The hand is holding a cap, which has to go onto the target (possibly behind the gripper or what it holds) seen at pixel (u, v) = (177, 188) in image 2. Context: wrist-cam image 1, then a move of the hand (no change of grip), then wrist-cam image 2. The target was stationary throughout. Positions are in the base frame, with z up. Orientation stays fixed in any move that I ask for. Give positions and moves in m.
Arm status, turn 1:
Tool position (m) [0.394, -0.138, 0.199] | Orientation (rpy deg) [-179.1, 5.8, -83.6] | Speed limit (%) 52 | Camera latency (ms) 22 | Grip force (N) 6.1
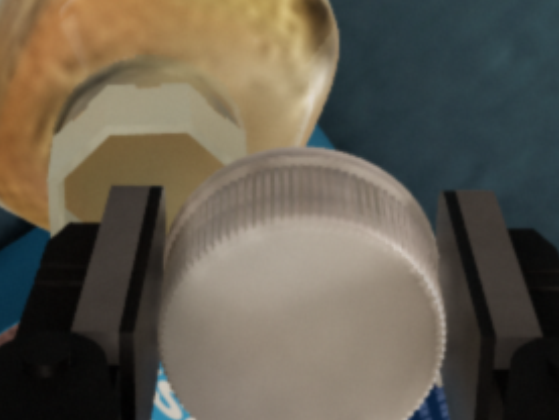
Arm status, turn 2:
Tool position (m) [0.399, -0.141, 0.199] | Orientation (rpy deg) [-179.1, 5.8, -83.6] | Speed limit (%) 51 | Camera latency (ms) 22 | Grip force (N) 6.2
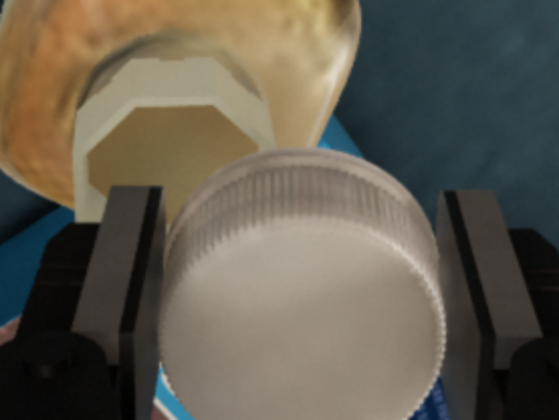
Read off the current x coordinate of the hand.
0.399

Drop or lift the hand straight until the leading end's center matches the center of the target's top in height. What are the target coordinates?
[0.399, -0.141, 0.179]

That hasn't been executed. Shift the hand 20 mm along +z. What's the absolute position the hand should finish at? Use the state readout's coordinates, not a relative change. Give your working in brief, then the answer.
Now at [0.399, -0.141, 0.199]
Move by [0.000, 0.000, 0.020]
x: 0.399 + 0.000 = 0.399
y: -0.141 + 0.000 = -0.141
z: 0.199 + 0.020 = 0.219
Final answer: [0.399, -0.141, 0.219]

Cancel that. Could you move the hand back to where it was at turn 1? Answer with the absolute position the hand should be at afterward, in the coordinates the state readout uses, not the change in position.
[0.394, -0.138, 0.199]
